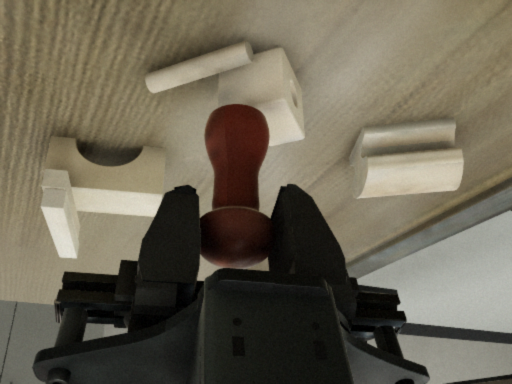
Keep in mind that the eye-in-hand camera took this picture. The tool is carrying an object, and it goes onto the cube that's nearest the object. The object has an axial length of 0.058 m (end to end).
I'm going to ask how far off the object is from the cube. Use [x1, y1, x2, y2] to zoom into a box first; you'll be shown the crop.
[60, 0, 370, 310]
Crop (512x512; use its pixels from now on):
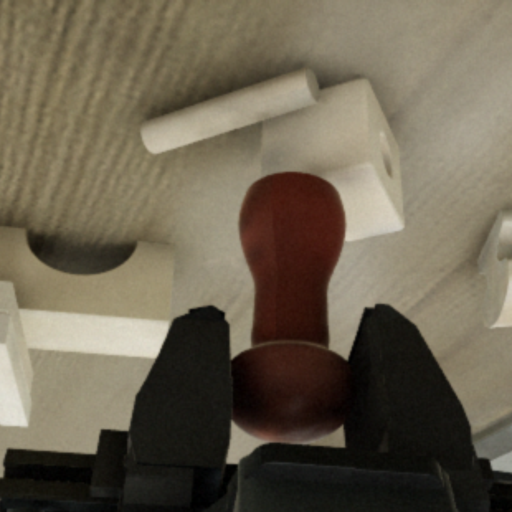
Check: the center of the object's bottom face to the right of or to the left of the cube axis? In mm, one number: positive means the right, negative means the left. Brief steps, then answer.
Leading end at (292, 199), cube at (335, 213)
Gap along the axis ≈ 6.6 mm
Pushed straight on, it lands at (293, 176)
Its miss has a component of 41.7 px to the left
Scale that way ≈ 4.08 px/mm
Offset = 41.7 / 4.08 = 10.2 mm
Answer: -10.2
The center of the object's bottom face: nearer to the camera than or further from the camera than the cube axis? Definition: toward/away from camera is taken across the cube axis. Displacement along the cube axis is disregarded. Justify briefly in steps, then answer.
Leading end at (292, 199), cube at (335, 213)
Gap along the axis ≈ 6.6 mm
Pushed straight on, it lands at (293, 176)
Its miss has a component of 37.3 px nearer to the camera
Scale that way ≈ 2.41 px/mm
Offset = 37.3 / 2.41 = 15.5 mm
Answer: Nearer
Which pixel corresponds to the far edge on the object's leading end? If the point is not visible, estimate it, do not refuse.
(294, 226)
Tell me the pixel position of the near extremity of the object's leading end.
(291, 169)
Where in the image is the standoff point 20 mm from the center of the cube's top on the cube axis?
(336, 282)
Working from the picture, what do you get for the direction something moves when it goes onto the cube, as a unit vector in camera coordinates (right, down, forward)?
[-0.01, -0.89, 0.46]
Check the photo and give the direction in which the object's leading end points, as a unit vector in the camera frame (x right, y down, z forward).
[0.00, -0.89, 0.45]
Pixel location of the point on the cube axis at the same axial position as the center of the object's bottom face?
(335, 235)
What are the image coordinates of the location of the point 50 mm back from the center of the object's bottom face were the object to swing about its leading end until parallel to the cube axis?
(292, 401)
